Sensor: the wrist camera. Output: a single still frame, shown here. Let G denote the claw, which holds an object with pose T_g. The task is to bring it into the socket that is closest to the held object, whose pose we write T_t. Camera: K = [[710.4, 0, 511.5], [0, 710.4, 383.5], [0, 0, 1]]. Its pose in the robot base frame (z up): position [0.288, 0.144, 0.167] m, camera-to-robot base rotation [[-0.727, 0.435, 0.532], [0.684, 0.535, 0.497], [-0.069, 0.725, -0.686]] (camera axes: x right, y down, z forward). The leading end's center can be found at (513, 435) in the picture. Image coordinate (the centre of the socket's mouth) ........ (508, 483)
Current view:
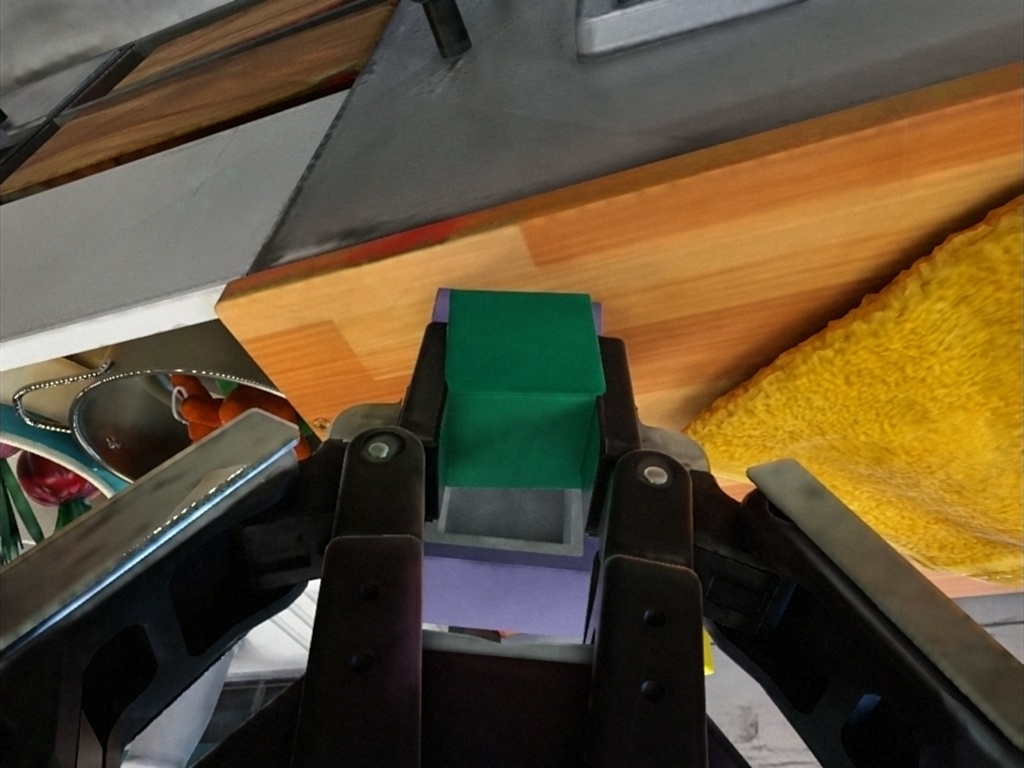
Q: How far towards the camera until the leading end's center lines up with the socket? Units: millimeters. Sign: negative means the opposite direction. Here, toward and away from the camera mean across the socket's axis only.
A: +1.8
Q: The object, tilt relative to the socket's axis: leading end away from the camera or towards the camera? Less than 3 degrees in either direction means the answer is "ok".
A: ok
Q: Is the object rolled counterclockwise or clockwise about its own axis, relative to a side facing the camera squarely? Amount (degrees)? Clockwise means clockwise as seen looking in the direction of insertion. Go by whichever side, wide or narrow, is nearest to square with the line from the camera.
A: Counterclockwise, 5.8 degrees
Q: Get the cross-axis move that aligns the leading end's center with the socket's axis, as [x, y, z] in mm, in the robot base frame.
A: [0.0, 0.0, 1.8]
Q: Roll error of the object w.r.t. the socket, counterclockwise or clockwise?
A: Counterclockwise
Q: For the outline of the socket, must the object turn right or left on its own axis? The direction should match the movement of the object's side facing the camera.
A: Left
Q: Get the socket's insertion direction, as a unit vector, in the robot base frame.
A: [0.73, 0.69, 0.00]
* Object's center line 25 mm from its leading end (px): (521, 353)
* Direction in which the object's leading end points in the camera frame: [-0.06, 0.70, 0.72]
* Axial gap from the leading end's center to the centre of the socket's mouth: 15.7 mm
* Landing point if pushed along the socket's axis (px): (509, 477)
